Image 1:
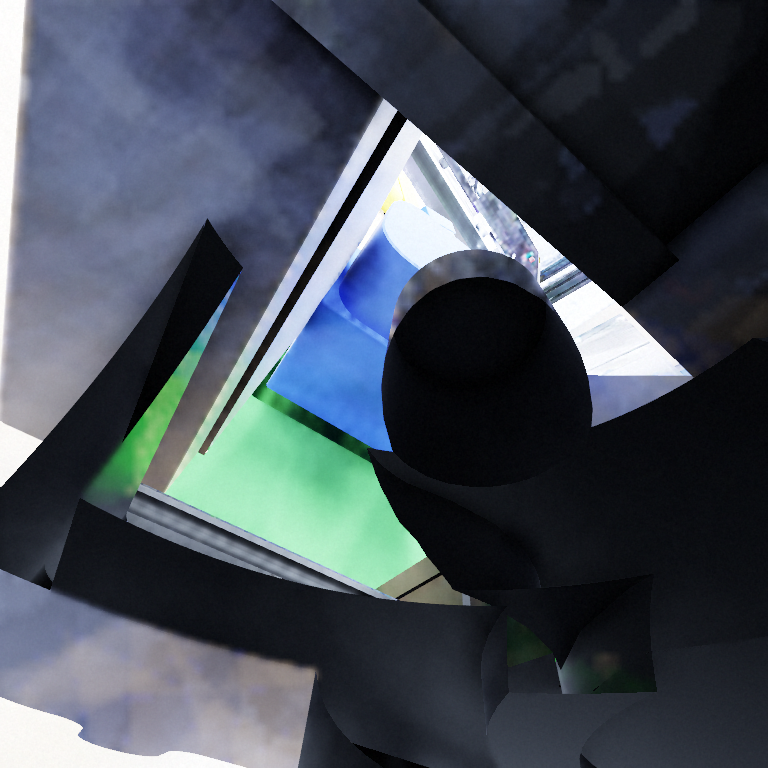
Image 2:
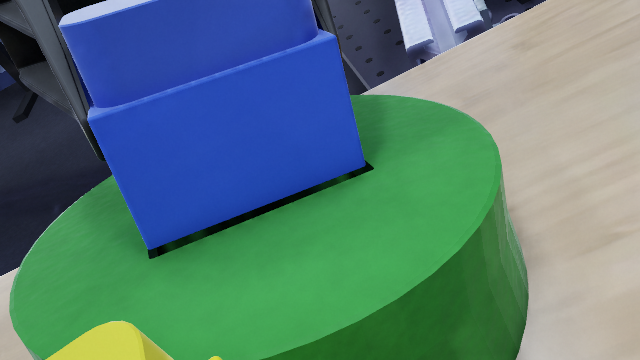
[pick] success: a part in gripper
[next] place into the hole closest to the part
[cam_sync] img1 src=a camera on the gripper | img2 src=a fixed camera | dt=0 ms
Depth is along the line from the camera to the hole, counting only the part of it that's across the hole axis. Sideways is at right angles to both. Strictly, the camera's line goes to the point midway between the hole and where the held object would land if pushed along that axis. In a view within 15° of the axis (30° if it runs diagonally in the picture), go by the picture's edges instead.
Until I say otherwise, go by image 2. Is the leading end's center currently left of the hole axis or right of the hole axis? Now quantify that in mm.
0.6 mm left

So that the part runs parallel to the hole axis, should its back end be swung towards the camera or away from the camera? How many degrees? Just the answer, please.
1 degree away

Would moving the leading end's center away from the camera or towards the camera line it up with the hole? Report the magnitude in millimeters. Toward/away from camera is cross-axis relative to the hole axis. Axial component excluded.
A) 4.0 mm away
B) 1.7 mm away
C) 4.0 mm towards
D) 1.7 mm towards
B
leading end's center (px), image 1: (365, 402)
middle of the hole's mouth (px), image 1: (359, 408)
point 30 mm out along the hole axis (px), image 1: (409, 361)
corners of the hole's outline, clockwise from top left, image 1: (294, 326), (437, 418), (426, 494), (250, 395)
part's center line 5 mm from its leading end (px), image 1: (373, 395)
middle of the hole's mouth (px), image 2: (252, 189)
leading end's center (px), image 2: (249, 184)
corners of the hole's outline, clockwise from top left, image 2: (141, 207), (333, 133), (375, 168), (148, 260)
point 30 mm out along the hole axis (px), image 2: (219, 96)
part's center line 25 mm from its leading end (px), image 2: (222, 107)
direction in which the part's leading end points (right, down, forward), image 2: [0.24, 0.85, 0.46]
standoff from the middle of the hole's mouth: 2.6 mm
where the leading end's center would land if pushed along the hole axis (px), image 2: (251, 192)
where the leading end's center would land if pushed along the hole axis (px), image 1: (361, 406)

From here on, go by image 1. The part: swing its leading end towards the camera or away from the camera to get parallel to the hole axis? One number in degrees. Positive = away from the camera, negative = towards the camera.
1
